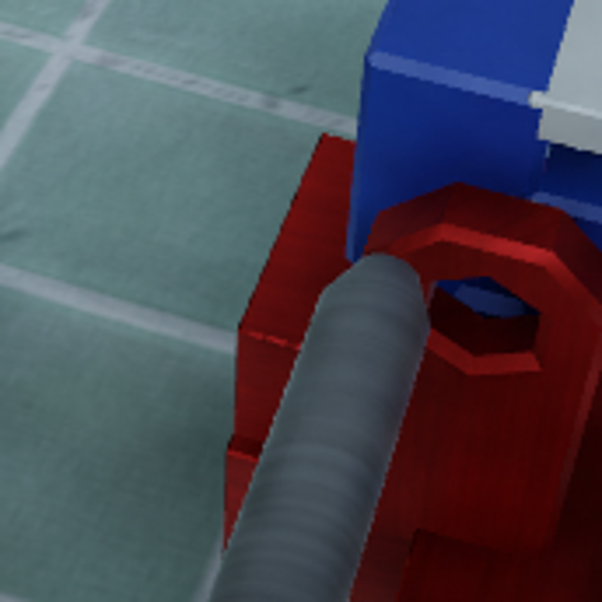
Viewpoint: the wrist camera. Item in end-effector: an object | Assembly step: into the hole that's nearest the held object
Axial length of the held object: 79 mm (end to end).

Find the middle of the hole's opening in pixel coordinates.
(478, 327)
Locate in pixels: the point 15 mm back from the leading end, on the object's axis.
(330, 447)
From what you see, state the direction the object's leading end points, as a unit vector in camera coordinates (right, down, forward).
[0.23, -0.64, 0.74]
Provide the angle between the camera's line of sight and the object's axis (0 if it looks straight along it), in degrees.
51
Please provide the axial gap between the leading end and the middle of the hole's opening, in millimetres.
2.6
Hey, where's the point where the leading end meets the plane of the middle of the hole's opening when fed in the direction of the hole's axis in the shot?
(398, 246)
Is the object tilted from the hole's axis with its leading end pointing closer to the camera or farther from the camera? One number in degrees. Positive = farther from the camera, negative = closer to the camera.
1
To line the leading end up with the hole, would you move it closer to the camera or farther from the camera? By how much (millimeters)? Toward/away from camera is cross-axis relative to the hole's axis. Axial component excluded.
6.0 mm farther
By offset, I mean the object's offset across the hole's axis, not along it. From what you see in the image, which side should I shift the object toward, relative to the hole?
The right
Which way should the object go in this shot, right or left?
It should go right.
